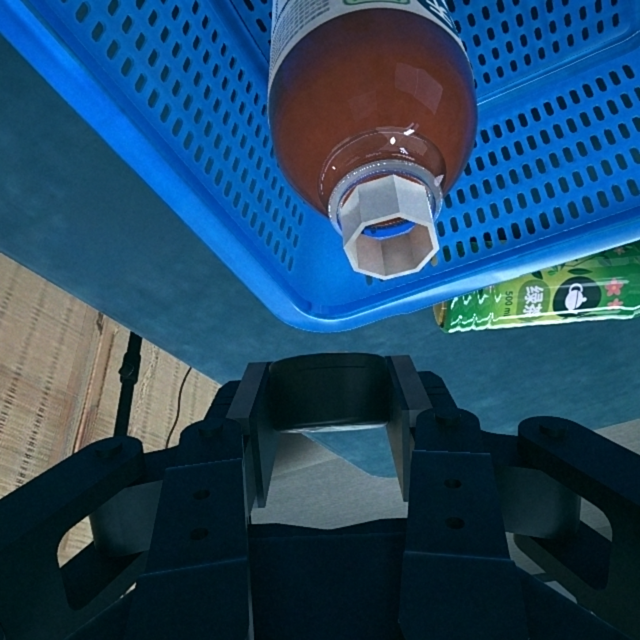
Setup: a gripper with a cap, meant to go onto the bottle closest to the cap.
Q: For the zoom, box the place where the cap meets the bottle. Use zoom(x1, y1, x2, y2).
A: zoom(70, 160, 430, 520)
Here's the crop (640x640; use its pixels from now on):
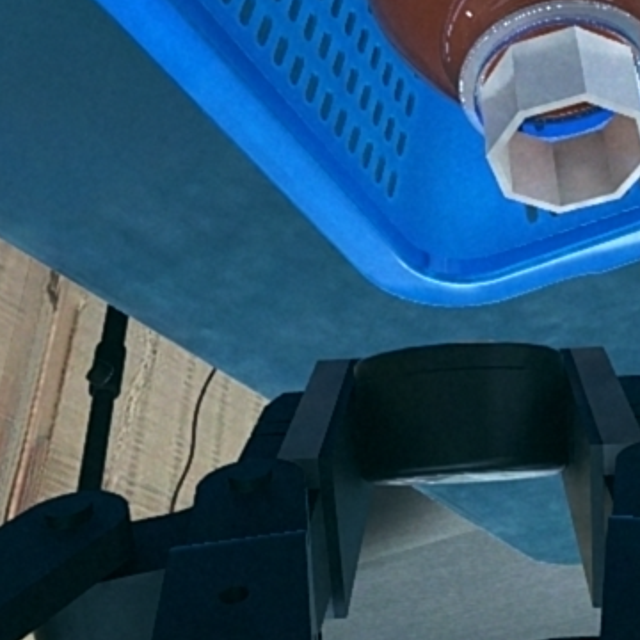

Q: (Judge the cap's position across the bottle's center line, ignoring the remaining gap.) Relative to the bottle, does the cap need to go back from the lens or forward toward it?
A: Forward toward the lens, 15 mm.

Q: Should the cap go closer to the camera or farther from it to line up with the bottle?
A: Closer

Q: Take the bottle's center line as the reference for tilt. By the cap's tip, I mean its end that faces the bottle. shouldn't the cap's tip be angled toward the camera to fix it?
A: no

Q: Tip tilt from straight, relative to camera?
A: 22° toward the camera.
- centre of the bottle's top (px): (572, 157)
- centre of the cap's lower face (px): (458, 360)
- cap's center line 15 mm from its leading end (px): (464, 463)
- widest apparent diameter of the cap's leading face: 209 px
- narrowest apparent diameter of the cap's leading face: 35 px
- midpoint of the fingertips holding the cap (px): (463, 428)
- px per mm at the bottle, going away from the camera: 4.6
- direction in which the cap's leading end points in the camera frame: [-0.05, -0.97, 0.24]
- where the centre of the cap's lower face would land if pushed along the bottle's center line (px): (451, 233)
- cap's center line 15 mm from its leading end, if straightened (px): (463, 453)
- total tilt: 22°
